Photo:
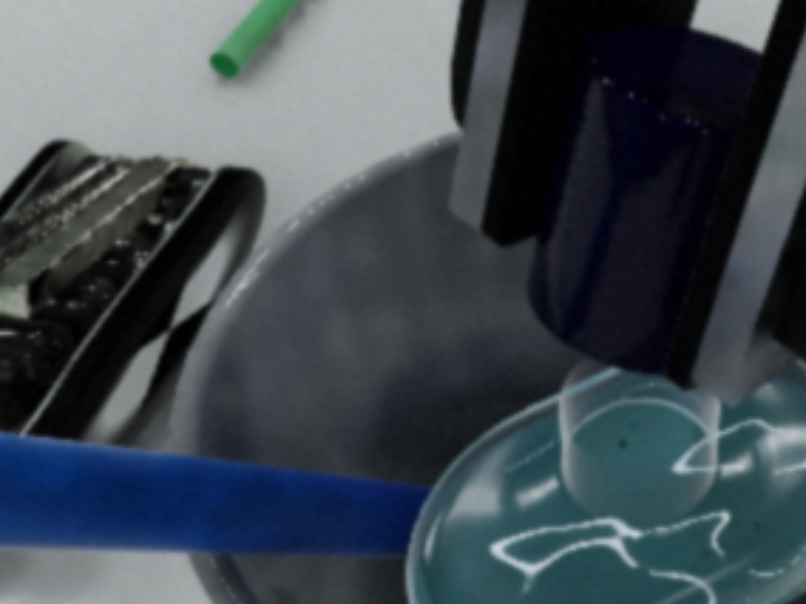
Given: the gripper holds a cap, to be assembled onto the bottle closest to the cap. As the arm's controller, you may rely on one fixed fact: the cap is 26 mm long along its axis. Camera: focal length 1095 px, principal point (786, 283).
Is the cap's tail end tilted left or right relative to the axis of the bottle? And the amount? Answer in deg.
Right, 15 degrees
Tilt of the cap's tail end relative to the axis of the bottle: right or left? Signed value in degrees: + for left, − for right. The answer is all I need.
-15
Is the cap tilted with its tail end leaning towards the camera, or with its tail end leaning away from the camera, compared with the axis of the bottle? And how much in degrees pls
Away, 12 degrees
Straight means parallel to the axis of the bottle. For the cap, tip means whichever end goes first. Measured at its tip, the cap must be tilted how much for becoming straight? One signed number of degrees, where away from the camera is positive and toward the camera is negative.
+12°
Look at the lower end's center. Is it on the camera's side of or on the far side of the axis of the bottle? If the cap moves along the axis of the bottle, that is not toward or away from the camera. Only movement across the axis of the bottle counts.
Far side
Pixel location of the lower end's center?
(636, 307)
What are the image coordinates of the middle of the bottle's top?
(637, 458)
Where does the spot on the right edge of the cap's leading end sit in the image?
(740, 328)
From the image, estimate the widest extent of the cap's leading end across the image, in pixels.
221 px
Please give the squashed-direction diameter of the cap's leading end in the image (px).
122 px
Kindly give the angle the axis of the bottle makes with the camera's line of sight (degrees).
35 degrees
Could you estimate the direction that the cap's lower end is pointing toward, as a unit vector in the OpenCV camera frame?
[-0.32, 0.81, 0.50]
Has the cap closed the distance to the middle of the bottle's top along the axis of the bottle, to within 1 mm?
No
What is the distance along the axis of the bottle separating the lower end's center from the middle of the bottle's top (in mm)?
9.5 mm
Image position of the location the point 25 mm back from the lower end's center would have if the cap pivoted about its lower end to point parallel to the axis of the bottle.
(635, 108)
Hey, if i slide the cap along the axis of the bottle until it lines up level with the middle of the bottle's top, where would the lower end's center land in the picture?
(636, 367)
